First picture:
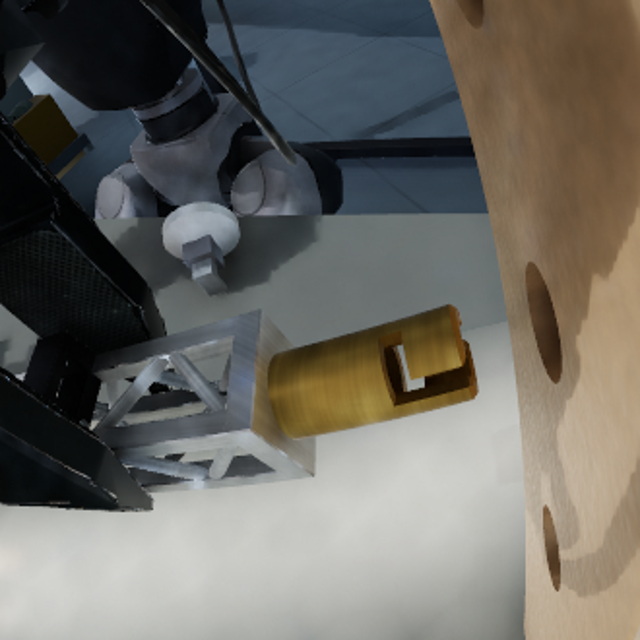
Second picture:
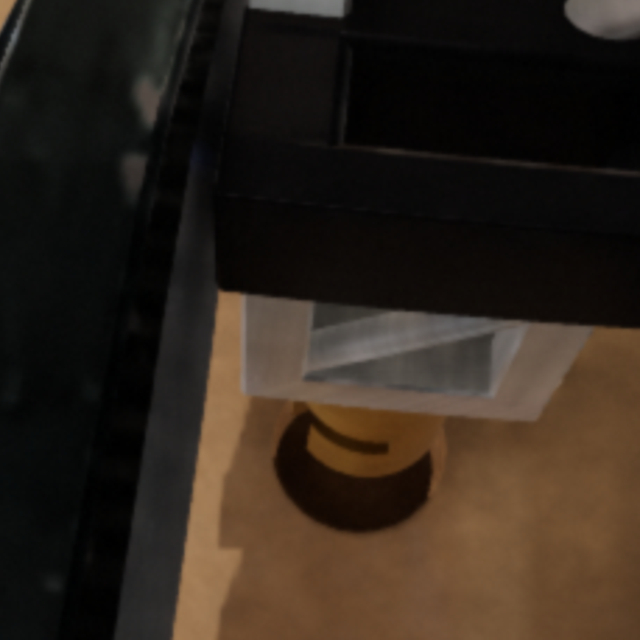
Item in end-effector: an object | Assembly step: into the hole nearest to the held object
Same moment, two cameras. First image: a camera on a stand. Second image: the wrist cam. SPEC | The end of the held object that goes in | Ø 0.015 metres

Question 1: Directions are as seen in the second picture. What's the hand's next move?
Swing the object's back end 2° to the left and 7° toward the bottom of the picture, pivoting on its leading end. Shift the object 2 mm toward the bottom of the picture. Then push it straight in.

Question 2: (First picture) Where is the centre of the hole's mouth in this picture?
(543, 322)

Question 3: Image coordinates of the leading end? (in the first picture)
(467, 350)

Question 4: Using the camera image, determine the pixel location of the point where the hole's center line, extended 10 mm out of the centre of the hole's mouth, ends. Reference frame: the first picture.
(479, 339)

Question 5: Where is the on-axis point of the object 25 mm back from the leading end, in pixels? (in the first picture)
(316, 389)

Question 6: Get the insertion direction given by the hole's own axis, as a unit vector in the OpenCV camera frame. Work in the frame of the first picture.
[0.92, -0.25, -0.30]

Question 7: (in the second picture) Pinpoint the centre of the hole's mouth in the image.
(359, 447)

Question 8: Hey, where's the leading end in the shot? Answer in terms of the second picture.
(366, 407)

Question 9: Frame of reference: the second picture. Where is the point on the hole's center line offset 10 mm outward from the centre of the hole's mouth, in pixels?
(364, 430)

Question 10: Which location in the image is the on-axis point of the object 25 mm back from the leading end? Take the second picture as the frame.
(393, 304)

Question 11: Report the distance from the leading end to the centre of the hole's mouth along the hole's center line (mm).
12 mm

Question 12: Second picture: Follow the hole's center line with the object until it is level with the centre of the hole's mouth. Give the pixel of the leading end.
(360, 429)

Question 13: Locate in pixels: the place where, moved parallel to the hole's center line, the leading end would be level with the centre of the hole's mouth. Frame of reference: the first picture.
(542, 330)

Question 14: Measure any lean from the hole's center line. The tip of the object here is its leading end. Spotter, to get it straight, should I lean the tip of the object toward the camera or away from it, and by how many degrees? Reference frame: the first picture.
Away from the camera, 7°

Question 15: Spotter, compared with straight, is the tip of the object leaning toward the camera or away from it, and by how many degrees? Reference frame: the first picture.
Toward the camera, 7°
